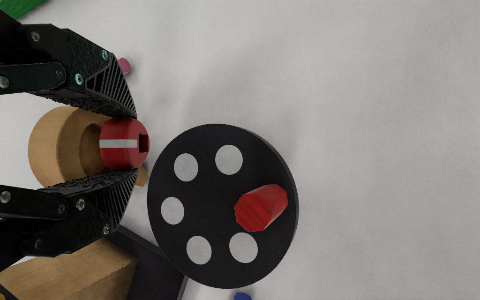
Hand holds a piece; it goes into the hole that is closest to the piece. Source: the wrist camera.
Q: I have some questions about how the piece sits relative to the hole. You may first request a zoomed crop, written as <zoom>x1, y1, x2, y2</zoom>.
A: <zoom>10, 70, 150, 210</zoom>
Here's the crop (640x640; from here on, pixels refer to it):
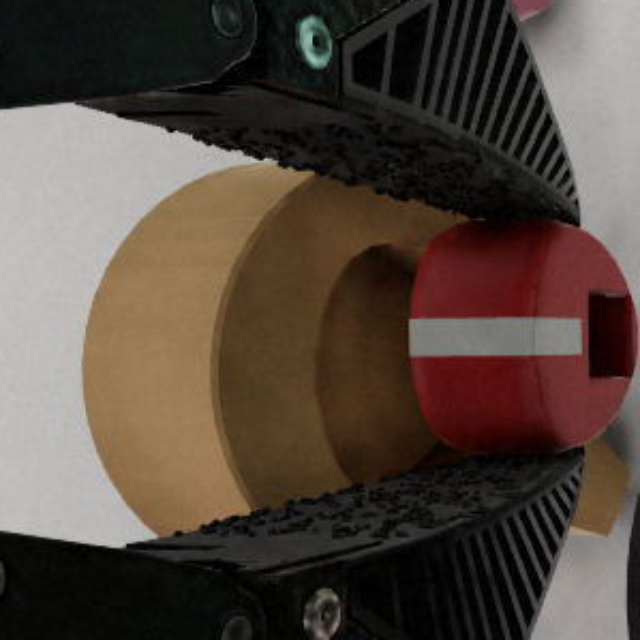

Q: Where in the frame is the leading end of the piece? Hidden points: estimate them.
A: (470, 337)

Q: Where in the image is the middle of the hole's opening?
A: (420, 370)

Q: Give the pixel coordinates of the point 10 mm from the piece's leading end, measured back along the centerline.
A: (534, 336)

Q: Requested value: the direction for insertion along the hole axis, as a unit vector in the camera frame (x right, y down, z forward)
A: [-0.93, -0.01, 0.37]

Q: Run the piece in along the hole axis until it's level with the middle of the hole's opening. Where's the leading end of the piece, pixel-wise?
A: (402, 337)

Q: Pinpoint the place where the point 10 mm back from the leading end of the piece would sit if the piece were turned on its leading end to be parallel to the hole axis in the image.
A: (524, 337)

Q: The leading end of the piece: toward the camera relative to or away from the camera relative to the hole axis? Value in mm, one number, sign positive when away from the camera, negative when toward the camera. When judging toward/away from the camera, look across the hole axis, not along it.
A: -3

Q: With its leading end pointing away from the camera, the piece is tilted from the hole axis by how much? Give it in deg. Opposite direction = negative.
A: -14

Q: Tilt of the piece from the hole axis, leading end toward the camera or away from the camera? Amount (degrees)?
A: 14° toward

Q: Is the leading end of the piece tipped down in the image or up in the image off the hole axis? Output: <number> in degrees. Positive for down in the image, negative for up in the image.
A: 1
